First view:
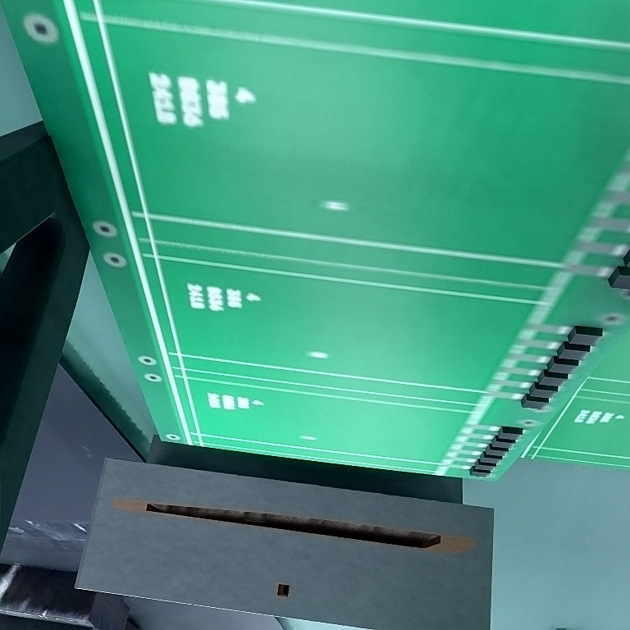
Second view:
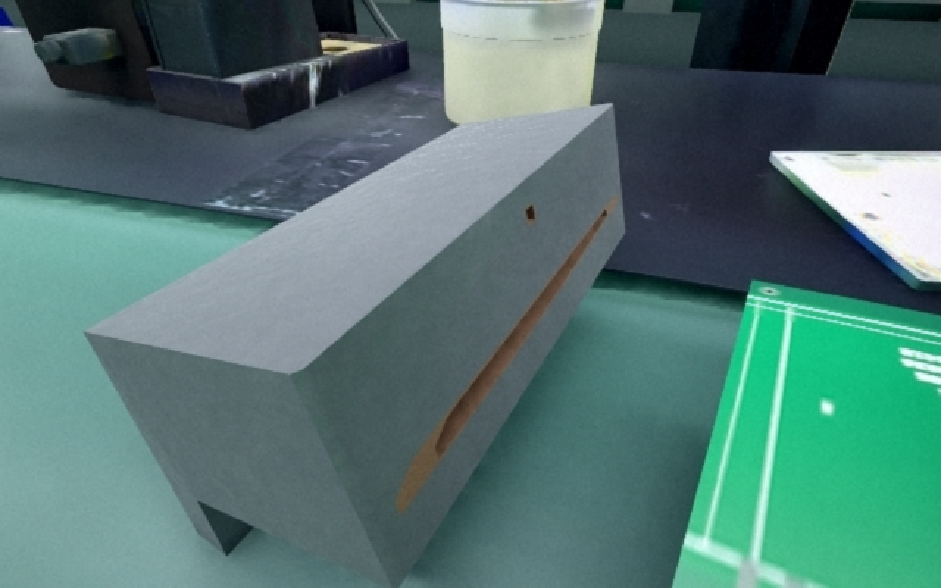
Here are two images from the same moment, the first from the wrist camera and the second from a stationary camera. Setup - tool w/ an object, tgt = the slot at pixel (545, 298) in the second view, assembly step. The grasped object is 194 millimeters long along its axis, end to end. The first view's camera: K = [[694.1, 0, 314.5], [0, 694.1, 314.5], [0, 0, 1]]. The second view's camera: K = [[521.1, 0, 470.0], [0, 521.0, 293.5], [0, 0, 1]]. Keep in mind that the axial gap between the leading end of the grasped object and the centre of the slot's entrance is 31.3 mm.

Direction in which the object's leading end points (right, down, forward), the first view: [-0.05, 0.53, 0.85]
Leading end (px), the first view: [328, 459]
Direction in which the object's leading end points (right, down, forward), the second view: [-0.86, -0.23, 0.45]
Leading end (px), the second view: [719, 404]
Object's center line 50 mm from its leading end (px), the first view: [348, 359]
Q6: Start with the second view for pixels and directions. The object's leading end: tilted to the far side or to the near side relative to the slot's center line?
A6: Near side
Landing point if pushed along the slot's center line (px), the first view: [326, 478]
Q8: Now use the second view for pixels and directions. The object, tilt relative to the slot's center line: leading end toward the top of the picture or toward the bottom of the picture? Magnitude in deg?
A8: Up, 9.6°
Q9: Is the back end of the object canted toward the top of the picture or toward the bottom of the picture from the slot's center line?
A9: Down
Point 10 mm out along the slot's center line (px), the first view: [291, 519]
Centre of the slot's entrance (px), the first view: [292, 523]
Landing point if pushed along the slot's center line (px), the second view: [541, 377]
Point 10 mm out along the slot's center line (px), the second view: [596, 301]
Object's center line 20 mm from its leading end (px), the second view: [868, 450]
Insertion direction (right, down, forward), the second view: [-0.85, -0.06, 0.53]
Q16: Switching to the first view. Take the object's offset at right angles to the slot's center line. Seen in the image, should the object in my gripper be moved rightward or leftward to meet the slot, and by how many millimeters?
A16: Leftward, 9.5 mm
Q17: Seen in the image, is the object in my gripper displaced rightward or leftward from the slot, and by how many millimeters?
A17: Rightward, 9.5 mm
